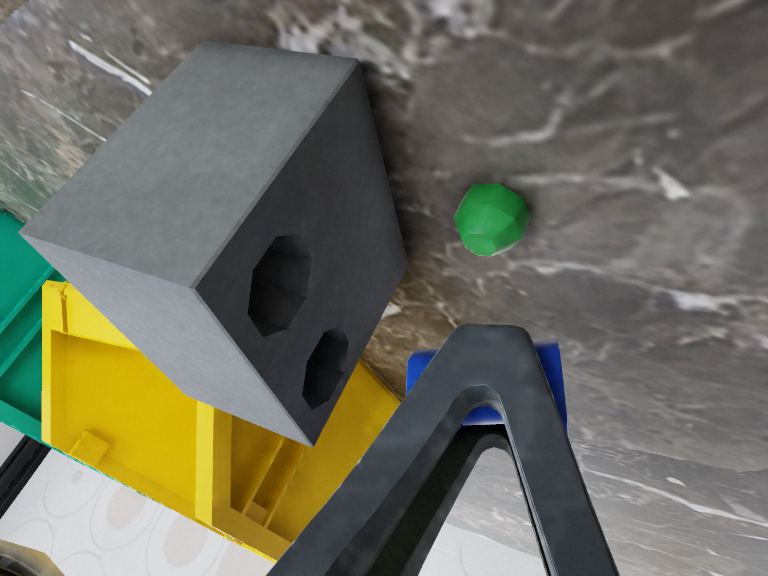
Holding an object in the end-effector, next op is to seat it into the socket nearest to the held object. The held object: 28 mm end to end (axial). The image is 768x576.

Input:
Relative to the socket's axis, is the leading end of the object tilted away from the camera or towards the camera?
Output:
Towards
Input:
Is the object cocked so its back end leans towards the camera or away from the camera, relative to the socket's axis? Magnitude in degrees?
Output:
3.3° away
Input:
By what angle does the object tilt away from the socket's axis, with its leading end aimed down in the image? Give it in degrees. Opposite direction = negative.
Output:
21.6
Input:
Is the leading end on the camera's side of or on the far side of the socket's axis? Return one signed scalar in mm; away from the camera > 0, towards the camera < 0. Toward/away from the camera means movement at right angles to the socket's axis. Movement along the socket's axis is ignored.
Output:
-5.3
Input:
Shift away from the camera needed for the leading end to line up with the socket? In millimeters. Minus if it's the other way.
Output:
5.3
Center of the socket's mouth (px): [326, 367]
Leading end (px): [415, 396]
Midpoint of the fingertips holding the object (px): [497, 355]
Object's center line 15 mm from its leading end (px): [492, 392]
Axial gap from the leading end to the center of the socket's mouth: 23.0 mm
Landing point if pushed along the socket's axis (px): [317, 362]
